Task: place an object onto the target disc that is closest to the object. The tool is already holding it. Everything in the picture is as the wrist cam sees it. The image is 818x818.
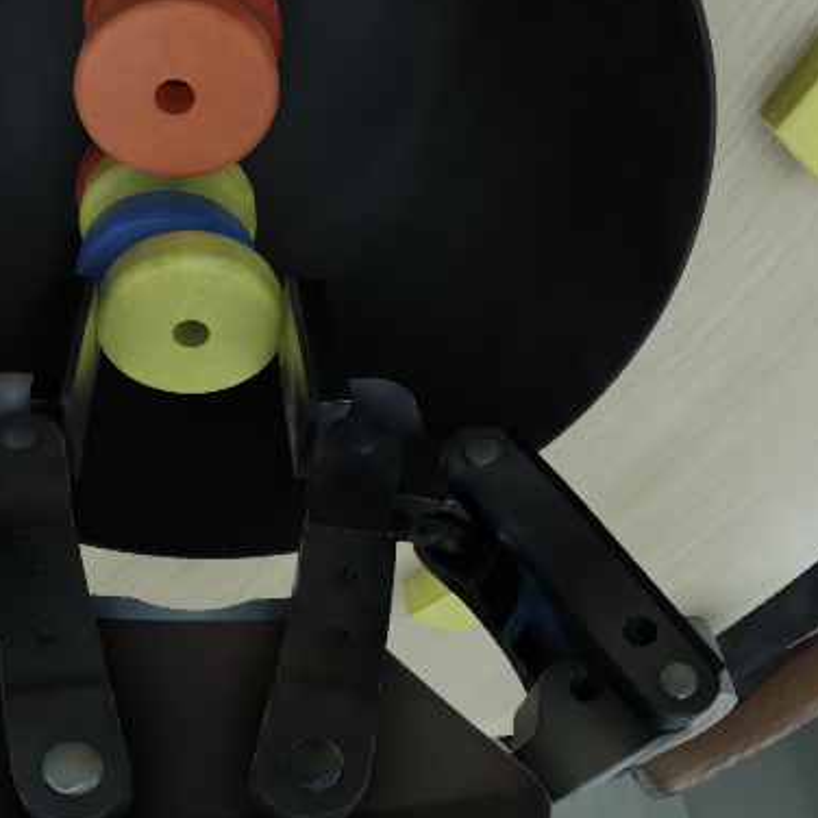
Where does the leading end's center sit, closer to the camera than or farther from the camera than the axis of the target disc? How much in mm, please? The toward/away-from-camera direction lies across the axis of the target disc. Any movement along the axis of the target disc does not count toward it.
Farther, 1.2 mm
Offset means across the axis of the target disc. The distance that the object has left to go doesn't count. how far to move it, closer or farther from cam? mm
closer, 1.2 mm
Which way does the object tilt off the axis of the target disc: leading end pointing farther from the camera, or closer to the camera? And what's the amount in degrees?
Farther, 1 degree
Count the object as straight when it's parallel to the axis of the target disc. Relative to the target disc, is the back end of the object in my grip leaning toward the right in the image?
Yes
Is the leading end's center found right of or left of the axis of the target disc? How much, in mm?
Right, 5.2 mm
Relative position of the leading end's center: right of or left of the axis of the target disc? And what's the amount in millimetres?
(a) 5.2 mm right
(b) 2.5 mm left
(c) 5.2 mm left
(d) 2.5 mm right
a
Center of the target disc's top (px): (165, 289)
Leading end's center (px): (190, 300)
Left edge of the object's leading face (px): (99, 294)
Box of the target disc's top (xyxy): [74, 216, 256, 353]
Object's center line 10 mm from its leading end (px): (190, 332)
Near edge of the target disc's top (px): (170, 215)
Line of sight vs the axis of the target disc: 40 degrees
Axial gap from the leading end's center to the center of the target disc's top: 1.3 mm
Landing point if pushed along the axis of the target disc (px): (190, 295)
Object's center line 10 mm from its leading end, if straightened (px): (188, 332)
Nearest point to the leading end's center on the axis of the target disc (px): (165, 293)
